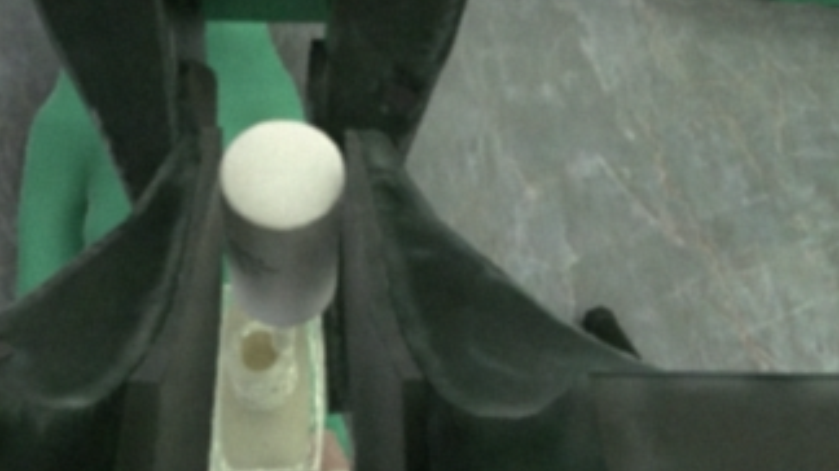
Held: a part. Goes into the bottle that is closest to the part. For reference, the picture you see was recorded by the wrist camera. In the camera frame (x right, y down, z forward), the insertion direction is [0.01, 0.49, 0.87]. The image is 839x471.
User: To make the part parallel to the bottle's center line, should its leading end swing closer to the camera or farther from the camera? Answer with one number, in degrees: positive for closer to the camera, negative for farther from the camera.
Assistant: -3
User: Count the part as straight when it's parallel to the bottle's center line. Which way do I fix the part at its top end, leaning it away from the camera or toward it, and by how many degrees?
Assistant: Toward the camera, 3°
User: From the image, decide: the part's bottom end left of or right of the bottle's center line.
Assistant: Right
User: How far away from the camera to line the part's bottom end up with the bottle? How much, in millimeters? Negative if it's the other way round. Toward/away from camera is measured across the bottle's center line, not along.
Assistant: 0.5
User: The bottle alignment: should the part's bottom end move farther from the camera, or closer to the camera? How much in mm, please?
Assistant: 0.5 mm farther
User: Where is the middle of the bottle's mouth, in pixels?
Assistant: (259, 350)
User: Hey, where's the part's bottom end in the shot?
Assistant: (283, 346)
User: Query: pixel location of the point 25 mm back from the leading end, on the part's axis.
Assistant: (283, 283)
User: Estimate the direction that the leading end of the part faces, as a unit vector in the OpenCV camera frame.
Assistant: [0.00, 0.53, 0.85]
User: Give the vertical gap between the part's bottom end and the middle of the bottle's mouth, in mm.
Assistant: 2.1
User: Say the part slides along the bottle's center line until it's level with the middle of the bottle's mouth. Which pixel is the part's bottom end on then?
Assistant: (284, 350)
